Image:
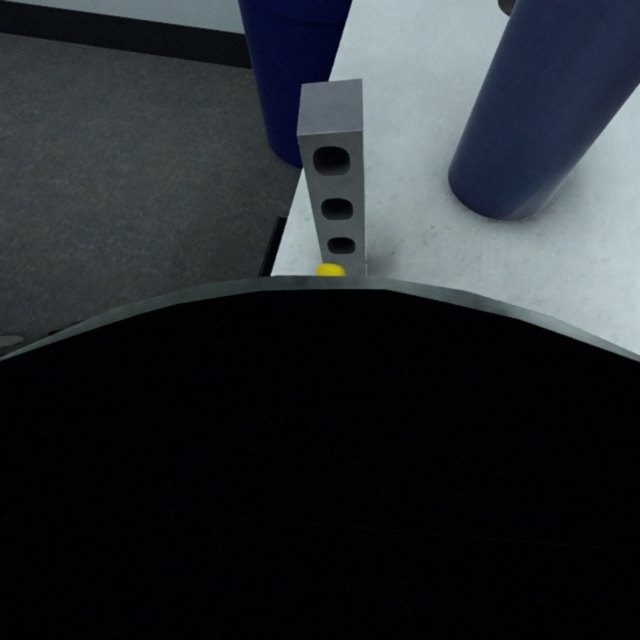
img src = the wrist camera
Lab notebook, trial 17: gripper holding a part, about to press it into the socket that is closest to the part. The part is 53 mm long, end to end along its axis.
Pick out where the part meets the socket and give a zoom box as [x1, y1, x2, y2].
[260, 160, 400, 300]
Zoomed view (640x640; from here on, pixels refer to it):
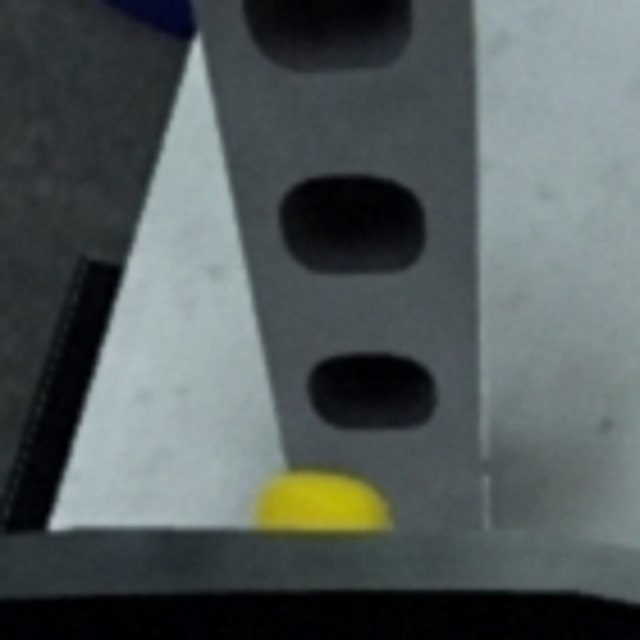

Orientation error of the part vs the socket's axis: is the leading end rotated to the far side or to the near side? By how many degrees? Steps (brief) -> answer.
Leading end at (327, 495)
10 mm back along its center line: (318, 589)
If it were straight, that would be at (324, 586)
The difference has a component of 3.5 px to the far side
At about 5.6 px/mm, that's 3.5 / 5.6 = 0.6 mm
Its back end leans asin(0.6 / 10) = 3° that way, so its leading end points to the near side
So: Near side, 3°

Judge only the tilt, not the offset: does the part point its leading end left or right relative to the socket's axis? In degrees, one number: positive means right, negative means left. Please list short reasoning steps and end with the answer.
Leading end at (327, 495)
10 mm back along its center line: (318, 589)
If it were straight, that would be at (324, 586)
The difference has a component of 6.0 px left
At about 10.86 px/mm, that's 6.0 / 10.86 = 0.6 mm
Its back end leans asin(0.6 / 10) = 3° that way, so its leading end points right
So: 3

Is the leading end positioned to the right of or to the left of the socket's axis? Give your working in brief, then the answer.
Leading end at (327, 495), socket at (352, 228)
Gap along the axis ≈ 29.7 mm
Pushed straight in, it lands at (336, 250)
Its miss has a component of 14.7 px left
Scale that way ≈ 9.9 px/mm
Offset = 14.7 / 9.9 = 1.5 mm
So: Left

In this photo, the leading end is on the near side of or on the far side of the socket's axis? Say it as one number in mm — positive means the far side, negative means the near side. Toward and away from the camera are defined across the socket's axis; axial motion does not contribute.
3.3

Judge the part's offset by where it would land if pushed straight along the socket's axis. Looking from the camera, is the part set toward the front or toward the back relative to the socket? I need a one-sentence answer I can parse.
It is set toward the back.

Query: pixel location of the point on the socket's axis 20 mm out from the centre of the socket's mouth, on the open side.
(347, 390)

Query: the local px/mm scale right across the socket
10.0

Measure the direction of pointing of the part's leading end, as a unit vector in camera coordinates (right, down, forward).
[0.10, -0.92, 0.38]
